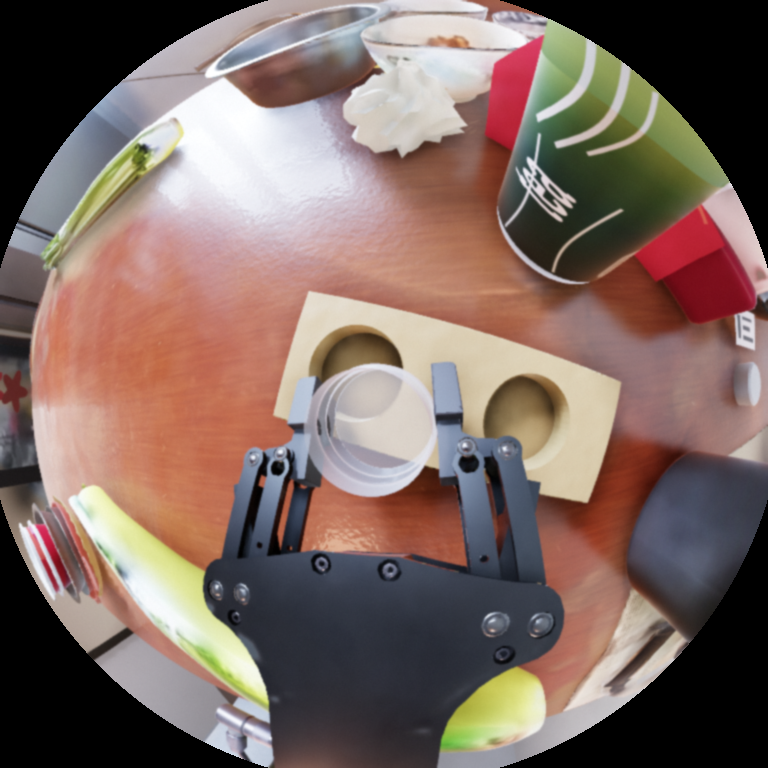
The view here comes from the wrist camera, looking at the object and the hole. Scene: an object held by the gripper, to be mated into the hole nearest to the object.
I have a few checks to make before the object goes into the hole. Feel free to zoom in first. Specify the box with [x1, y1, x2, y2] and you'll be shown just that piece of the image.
[220, 240, 520, 540]
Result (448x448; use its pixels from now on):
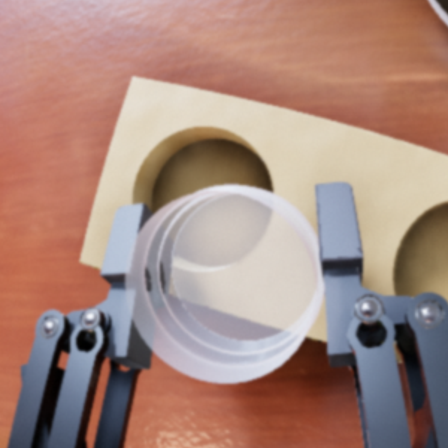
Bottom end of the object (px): [243, 268]
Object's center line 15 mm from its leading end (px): [227, 281]
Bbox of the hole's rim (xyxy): [132, 126, 273, 271]
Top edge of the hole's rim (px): [200, 126]
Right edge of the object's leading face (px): [320, 270]
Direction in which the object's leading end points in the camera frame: [0.19, -0.03, 0.98]
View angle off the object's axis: 15°

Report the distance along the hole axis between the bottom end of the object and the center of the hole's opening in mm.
Can't tell exactly when looking along the axis: about 3 to 14 mm. A side view would settle it.
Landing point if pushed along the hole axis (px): [249, 264]

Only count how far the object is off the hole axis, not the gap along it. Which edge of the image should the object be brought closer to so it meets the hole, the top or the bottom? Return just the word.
top

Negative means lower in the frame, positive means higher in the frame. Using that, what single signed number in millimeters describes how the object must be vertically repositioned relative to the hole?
+17.0 mm

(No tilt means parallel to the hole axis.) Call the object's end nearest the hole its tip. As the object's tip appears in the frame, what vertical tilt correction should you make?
Tip tilted down

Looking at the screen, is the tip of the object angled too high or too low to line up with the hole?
Too high

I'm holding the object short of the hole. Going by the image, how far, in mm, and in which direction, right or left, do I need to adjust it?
12.9 mm, left
